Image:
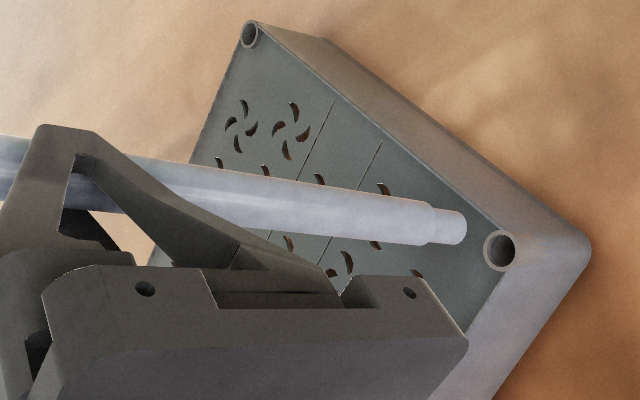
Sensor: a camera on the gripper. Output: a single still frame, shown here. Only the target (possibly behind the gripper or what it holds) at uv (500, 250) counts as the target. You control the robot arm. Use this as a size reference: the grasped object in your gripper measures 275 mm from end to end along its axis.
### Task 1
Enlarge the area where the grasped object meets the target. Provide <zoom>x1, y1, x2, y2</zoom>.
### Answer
<zoom>330, 100, 550, 320</zoom>
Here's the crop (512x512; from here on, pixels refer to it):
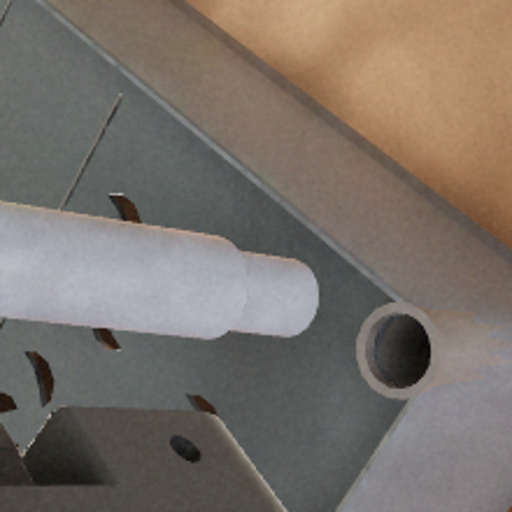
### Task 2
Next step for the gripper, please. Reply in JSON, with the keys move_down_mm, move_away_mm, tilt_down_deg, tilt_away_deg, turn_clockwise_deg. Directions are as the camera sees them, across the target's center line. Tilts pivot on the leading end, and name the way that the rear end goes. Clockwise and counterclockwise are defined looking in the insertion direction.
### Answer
{"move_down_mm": 8.5, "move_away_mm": -1.7, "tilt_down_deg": 4, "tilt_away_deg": -6, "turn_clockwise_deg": 0}
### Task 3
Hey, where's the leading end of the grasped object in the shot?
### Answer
(288, 298)
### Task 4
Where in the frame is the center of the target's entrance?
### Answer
(397, 350)
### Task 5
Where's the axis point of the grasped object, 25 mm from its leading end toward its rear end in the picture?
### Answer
(177, 283)
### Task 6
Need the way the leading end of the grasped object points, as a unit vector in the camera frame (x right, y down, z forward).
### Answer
[0.79, 0.11, 0.61]
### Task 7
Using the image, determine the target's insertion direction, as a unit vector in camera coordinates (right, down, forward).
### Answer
[0.72, 0.04, 0.69]
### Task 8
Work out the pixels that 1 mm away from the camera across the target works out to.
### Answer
5.1
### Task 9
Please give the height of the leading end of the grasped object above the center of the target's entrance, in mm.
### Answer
29.3
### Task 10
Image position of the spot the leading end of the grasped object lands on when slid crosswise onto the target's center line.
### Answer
(297, 351)
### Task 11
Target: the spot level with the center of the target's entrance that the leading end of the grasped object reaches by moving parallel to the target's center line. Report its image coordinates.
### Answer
(388, 300)
